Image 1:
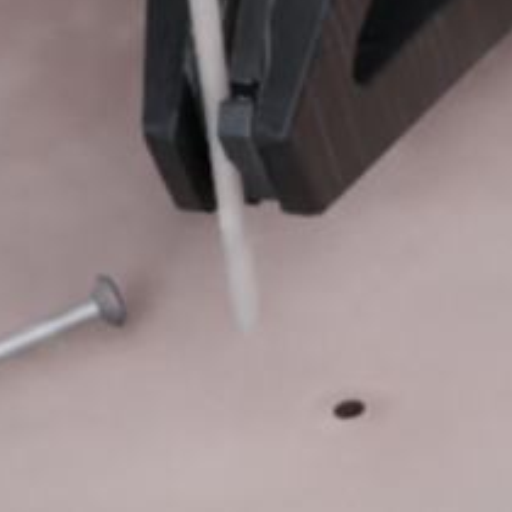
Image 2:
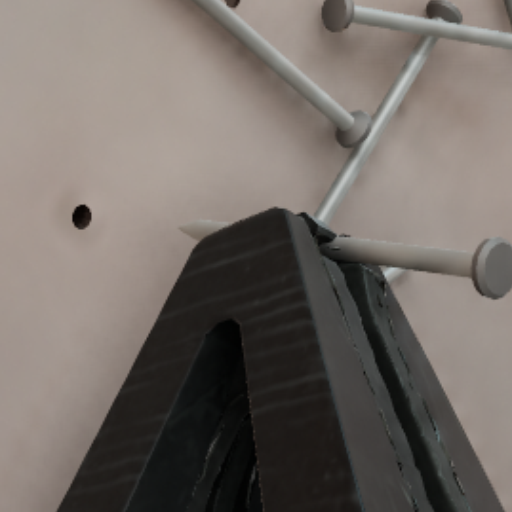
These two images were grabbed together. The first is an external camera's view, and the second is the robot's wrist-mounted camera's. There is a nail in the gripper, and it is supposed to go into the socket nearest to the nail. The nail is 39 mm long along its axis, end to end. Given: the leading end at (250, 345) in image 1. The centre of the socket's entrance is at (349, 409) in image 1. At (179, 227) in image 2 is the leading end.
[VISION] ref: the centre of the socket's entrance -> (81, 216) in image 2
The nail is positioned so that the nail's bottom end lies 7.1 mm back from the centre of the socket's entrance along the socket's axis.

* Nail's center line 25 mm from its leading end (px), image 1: (210, 50)
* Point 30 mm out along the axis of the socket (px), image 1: (275, 66)
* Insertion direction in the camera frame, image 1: [0.20, 0.85, 0.48]
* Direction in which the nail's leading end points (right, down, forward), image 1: [0.12, 0.86, 0.49]
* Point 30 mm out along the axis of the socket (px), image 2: (317, 244)
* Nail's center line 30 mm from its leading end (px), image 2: (416, 257)
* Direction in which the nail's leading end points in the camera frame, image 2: [-0.62, -0.02, 0.79]
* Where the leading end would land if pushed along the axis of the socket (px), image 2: (130, 221)
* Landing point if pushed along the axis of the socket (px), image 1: (267, 420)
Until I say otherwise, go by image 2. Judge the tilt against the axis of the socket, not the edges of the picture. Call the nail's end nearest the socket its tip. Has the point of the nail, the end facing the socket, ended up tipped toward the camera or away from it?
Away from it
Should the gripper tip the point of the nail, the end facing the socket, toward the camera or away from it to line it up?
Toward the camera
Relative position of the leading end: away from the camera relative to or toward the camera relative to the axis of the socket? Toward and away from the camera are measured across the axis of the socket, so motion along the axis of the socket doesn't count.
Away
